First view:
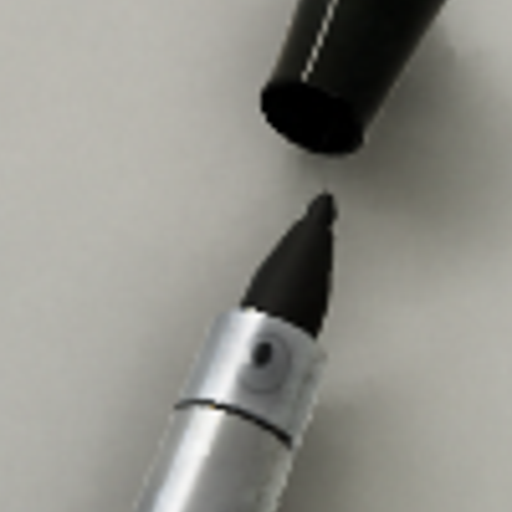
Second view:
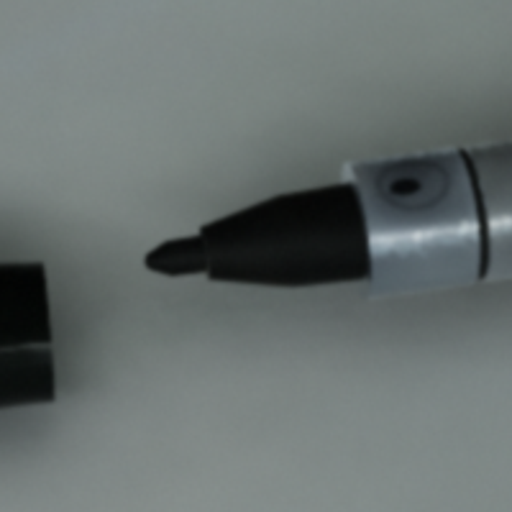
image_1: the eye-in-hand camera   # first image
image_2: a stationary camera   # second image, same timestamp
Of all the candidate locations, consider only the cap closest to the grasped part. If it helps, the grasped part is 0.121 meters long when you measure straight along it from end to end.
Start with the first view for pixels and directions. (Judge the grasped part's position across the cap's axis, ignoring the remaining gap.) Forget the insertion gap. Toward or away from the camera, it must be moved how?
Away from the camera
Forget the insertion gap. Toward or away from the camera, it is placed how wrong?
Too much toward the camera
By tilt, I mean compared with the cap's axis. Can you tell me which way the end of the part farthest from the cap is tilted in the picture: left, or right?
Right
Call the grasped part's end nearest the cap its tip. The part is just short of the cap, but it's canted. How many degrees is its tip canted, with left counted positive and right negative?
+5.1°
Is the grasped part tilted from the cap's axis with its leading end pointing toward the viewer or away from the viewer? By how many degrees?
0.0 deg
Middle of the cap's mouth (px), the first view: (311, 117)
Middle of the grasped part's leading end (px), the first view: (328, 193)
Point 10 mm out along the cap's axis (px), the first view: (282, 171)
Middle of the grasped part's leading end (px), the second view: (144, 262)
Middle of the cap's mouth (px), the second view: (48, 332)
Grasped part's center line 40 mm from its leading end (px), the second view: (498, 210)
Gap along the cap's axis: 11.2 mm
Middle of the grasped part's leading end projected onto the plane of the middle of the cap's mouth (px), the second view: (43, 270)
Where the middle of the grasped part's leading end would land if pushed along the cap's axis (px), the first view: (360, 132)
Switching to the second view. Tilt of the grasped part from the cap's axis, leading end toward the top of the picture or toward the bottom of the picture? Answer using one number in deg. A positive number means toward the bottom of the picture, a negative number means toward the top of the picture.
4.0
